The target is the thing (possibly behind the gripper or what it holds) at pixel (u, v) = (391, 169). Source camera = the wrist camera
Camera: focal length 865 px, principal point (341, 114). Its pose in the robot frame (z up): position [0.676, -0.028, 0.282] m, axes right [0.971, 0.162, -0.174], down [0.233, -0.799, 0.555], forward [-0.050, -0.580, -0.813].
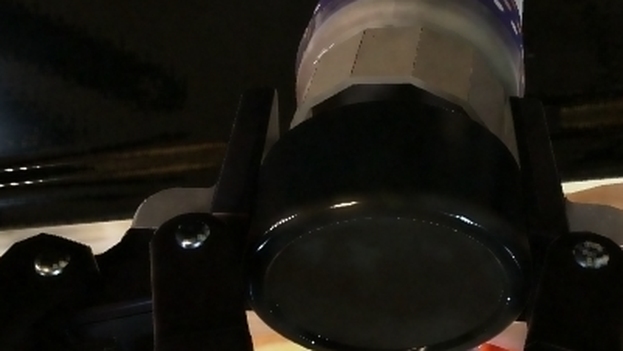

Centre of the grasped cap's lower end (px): (391, 190)
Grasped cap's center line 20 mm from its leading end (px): (387, 288)
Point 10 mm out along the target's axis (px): (383, 206)
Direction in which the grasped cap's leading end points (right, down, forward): [0.07, -0.70, 0.71]
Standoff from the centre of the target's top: 5.2 mm
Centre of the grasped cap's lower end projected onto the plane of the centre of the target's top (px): (394, 172)

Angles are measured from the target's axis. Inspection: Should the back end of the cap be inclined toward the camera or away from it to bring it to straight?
The back end should be inclined 9° toward the camera.

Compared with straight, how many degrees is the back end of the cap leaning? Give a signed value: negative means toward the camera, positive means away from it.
+9°

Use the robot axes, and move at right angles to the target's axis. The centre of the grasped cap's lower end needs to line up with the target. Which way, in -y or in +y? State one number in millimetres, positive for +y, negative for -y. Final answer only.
0.4

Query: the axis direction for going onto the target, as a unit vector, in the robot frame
[0.00, 0.00, -1.00]

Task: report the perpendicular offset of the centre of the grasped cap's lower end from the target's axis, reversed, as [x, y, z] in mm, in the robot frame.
[-0.7, 0.4, 0.0]

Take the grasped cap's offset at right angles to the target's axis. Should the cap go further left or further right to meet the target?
left

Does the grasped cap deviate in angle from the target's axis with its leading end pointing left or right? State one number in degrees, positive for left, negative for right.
7

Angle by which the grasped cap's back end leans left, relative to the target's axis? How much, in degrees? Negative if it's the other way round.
-7
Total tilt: 12°
